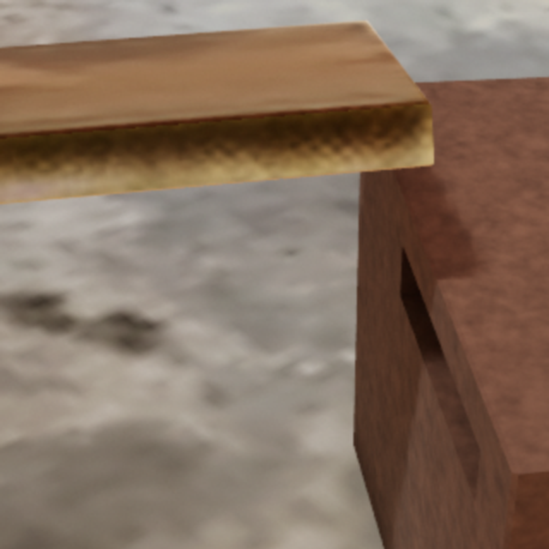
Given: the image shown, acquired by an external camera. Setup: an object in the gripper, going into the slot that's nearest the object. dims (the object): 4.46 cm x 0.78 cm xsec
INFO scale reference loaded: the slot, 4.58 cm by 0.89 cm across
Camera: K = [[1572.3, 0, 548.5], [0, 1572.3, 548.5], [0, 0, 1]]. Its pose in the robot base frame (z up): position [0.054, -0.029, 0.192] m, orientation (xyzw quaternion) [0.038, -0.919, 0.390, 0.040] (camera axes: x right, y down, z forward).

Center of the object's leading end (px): (402,86)
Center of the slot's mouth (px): (436,366)
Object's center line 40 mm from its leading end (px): (87,112)
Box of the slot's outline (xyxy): [400, 244, 480, 503]
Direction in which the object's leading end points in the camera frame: [0.96, -0.15, 0.24]
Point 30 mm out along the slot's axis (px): (213,386)
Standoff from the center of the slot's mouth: 1.6 mm
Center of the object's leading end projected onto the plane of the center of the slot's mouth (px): (414,86)
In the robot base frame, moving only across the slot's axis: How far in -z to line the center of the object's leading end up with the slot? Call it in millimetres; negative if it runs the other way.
30.7
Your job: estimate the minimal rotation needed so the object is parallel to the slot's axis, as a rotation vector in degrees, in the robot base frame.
[1, -2, 0]
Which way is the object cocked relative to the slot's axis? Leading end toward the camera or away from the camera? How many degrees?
Toward, 1°
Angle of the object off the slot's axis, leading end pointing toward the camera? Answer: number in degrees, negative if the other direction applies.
1
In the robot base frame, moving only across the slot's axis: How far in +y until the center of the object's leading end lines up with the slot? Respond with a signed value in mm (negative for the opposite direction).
19.1
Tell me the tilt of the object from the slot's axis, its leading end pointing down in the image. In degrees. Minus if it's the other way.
-2
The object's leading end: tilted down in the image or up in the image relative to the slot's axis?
Up
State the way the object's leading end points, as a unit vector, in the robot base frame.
[-0.95, -0.31, 0.04]
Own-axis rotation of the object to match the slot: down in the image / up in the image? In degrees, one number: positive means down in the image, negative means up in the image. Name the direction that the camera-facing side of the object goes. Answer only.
14
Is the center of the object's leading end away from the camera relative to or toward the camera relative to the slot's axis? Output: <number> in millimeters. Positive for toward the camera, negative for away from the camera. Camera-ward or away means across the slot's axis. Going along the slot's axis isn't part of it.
0.4
